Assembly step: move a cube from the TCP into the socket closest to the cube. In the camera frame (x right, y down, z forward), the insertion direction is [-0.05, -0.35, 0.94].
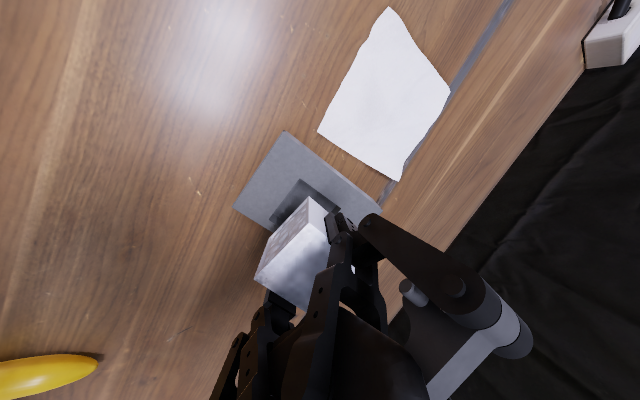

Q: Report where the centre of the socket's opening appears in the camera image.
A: (304, 214)
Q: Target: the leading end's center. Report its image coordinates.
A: (310, 235)
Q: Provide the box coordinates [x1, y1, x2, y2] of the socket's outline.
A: [268, 178, 341, 245]
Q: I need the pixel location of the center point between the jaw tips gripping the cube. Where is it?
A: (310, 249)
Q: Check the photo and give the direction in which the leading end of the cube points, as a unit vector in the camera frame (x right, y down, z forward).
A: [-0.06, -0.33, 0.94]
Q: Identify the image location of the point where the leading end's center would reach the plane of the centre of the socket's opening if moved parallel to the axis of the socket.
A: (310, 219)
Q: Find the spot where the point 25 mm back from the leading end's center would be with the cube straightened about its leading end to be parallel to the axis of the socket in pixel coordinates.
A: (310, 251)
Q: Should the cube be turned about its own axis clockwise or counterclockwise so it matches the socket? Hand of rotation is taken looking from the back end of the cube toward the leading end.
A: Counterclockwise
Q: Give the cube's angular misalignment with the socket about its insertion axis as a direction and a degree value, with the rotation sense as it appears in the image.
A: clockwise 5 deg
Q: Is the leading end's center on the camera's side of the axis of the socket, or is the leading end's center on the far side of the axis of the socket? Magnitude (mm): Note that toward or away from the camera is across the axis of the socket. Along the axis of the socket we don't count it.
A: 6 mm to the far side
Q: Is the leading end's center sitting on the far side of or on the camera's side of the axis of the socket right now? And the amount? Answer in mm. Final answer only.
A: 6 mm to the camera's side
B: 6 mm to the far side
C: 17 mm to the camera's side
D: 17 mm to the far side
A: B
